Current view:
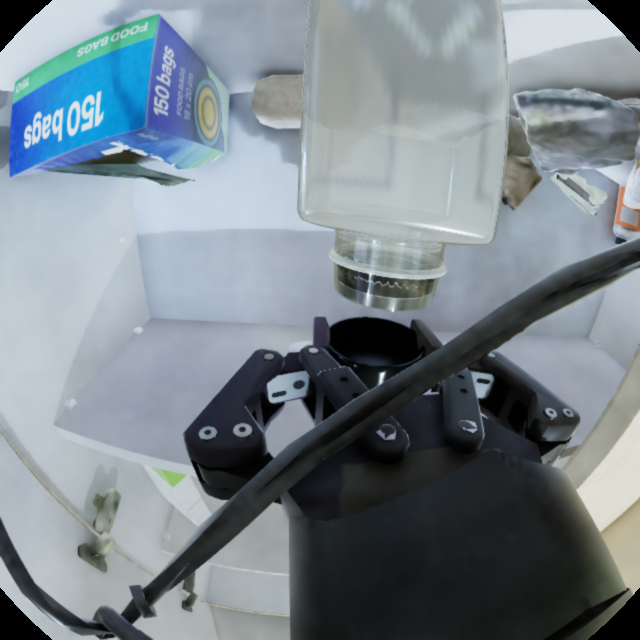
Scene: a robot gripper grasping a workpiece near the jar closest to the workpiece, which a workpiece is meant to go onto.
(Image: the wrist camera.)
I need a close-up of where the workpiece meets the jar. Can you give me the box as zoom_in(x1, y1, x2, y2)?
zoom_in(260, 230, 470, 440)
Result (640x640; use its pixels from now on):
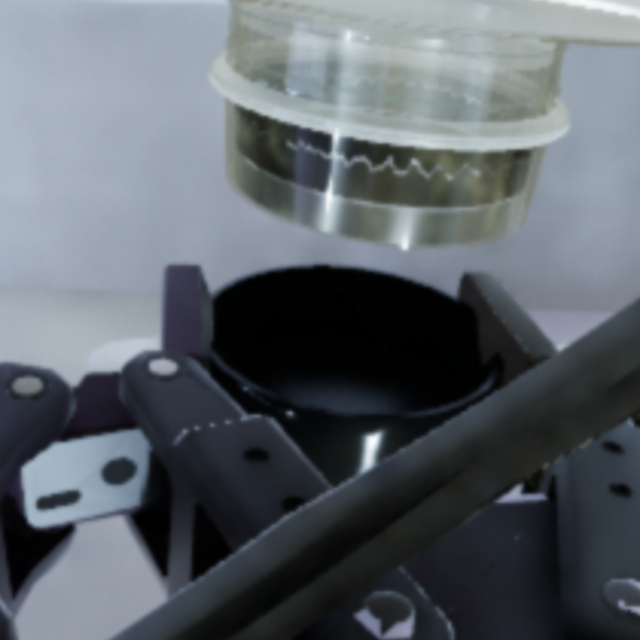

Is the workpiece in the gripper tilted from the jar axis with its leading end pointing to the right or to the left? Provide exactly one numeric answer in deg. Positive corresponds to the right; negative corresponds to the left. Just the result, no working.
-1

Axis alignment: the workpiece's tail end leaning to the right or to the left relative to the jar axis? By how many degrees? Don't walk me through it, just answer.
Right, 1°

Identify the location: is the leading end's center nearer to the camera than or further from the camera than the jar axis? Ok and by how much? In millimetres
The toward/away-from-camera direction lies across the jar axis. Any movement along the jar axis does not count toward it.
Further, 0.5 mm

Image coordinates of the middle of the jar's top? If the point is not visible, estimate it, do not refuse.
(377, 184)

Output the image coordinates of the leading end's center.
(351, 329)

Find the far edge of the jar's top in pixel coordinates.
(383, 140)

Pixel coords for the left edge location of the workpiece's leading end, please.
(198, 307)

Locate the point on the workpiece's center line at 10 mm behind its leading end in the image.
(344, 378)

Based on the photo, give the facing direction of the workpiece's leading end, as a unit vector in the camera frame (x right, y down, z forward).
[0.03, -0.90, -0.43]

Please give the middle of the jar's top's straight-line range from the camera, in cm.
14.1 cm

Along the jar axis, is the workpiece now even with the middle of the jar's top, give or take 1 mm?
No

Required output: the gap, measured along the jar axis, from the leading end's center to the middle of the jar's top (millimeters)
27.1 mm

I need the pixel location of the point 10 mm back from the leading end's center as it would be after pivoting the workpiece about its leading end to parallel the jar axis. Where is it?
(343, 377)

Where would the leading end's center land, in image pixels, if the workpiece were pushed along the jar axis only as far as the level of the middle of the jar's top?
(373, 182)
